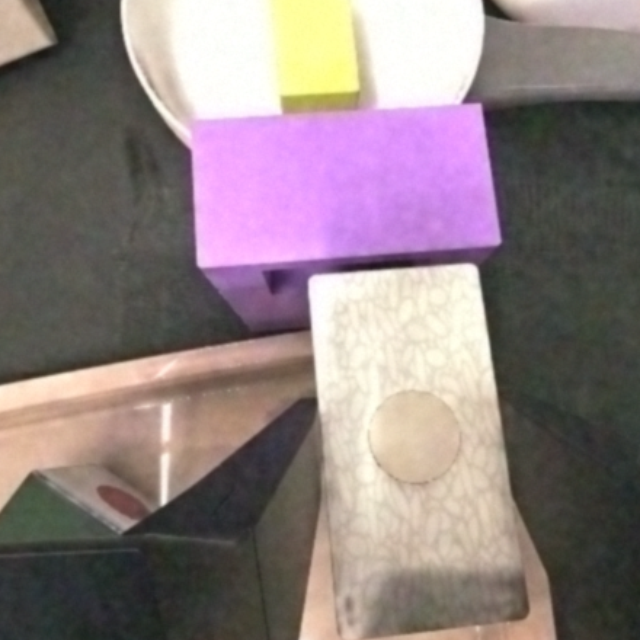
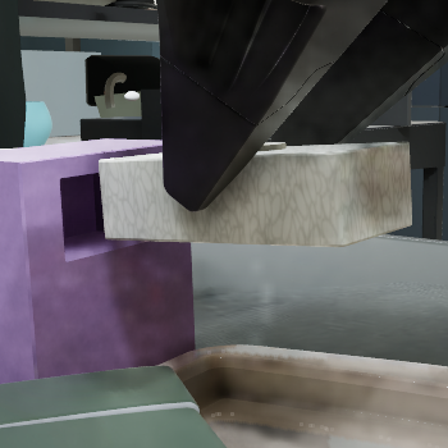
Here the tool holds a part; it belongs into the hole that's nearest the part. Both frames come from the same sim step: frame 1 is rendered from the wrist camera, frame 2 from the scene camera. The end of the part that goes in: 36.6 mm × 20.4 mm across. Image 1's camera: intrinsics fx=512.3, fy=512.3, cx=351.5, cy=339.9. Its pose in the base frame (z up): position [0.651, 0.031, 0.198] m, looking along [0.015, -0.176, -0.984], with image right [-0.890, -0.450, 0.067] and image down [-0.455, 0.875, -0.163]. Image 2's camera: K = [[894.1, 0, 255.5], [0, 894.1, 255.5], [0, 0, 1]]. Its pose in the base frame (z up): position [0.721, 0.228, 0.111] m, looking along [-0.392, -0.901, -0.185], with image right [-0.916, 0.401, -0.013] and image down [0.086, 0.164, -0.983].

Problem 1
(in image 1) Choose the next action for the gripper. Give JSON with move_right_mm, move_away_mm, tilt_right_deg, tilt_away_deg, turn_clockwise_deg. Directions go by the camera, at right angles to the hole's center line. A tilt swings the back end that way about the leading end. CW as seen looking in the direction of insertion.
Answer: {"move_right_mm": -9.7, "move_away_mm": 2.7, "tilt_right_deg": 0, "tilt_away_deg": 3, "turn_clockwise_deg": -1}

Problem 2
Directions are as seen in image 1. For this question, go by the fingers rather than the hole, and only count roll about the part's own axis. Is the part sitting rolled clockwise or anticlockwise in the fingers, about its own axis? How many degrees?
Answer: clockwise, 4°
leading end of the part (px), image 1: [387, 283]
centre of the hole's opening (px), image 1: [345, 277]
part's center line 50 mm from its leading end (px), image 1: [413, 509]
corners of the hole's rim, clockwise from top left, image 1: [261, 270], [431, 257], [415, 283], [271, 295]
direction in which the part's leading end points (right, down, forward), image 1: [-0.09, -0.97, 0.21]
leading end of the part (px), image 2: [145, 192]
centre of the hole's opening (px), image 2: [114, 210]
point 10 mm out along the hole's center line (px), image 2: [142, 212]
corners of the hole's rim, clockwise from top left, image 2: [59, 178], [157, 163], [161, 237], [65, 262]
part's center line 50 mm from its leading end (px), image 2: [303, 191]
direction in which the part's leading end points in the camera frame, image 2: [-0.82, -0.04, 0.57]
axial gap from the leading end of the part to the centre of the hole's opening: 3.1 mm
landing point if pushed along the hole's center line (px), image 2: [137, 192]
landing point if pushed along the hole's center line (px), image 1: [386, 270]

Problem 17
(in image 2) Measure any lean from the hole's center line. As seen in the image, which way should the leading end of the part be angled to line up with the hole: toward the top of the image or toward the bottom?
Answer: top

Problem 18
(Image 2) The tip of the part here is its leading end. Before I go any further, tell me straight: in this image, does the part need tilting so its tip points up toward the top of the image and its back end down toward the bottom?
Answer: Yes
